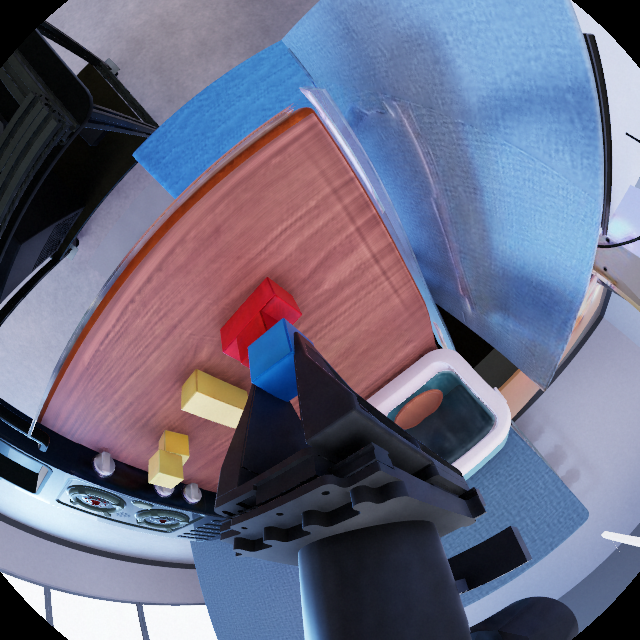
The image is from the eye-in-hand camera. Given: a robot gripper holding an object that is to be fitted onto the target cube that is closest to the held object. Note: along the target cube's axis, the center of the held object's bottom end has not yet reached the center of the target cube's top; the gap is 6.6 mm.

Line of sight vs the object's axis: 41.7°
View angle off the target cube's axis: 42.7°
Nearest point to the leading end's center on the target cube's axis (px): (273, 365)

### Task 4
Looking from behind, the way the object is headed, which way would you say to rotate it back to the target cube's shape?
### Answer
Counterclockwise.

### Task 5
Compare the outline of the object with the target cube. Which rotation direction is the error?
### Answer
Clockwise
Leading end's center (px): (280, 344)

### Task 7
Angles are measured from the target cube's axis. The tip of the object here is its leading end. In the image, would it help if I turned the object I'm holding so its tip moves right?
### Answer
No

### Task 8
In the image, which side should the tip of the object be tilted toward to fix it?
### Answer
Left
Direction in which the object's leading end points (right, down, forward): [-0.25, -0.58, 0.77]

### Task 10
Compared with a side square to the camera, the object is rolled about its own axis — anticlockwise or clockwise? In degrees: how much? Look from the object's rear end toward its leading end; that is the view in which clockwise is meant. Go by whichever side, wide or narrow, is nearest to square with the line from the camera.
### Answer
Anticlockwise, 32.2°

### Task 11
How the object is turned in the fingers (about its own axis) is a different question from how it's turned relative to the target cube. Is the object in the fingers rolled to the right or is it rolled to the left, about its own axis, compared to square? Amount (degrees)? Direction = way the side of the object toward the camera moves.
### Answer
Right, 5.6°
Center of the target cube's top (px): (271, 358)

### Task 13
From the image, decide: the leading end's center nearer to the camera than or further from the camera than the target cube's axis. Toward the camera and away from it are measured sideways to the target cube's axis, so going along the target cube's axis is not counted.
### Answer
Nearer

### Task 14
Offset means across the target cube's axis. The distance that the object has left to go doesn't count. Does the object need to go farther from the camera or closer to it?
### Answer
Farther from the camera, by 14.5 mm.
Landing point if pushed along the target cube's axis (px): (278, 338)
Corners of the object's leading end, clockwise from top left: (246, 346), (283, 316), (313, 342), (278, 368)
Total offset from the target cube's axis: 16.7 mm
